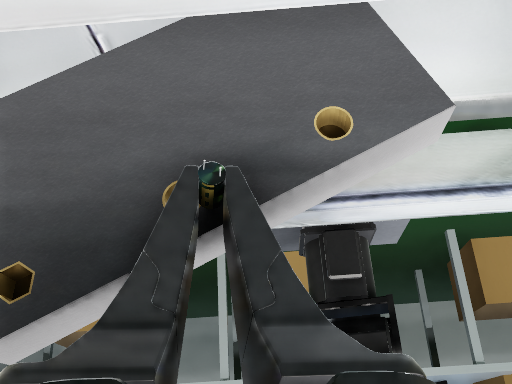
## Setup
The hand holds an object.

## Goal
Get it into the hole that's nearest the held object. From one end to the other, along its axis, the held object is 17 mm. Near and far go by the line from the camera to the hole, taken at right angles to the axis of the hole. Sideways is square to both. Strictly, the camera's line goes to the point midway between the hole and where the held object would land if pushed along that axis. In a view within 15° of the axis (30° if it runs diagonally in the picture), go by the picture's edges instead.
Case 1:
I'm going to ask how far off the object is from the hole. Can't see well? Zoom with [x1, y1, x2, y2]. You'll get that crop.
[120, 130, 270, 280]
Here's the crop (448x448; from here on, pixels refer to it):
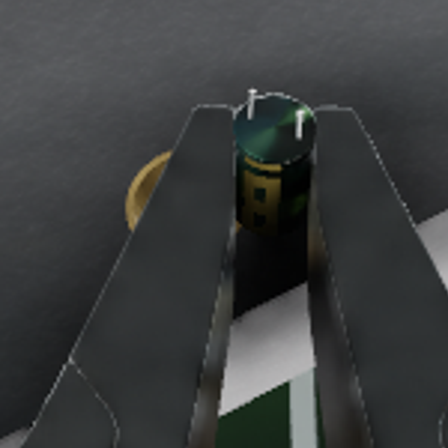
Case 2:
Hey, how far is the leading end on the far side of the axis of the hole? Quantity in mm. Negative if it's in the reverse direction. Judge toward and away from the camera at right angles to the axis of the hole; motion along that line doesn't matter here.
-5.3
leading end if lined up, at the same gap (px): (179, 188)
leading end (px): (270, 204)
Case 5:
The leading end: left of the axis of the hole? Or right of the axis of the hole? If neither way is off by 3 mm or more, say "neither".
right
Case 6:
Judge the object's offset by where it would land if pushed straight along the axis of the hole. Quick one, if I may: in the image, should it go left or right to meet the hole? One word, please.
left
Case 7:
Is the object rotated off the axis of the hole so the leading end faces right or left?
left
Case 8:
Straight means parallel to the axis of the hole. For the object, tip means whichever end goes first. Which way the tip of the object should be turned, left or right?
It should be turned to the right.
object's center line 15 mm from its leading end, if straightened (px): (251, 139)
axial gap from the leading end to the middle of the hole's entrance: 4.2 mm
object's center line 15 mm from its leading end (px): (275, 115)
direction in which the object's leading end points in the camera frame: [-0.10, 0.57, 0.82]
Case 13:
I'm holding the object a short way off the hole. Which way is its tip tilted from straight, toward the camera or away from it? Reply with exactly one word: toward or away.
toward
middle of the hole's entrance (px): (186, 204)
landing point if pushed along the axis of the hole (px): (275, 221)
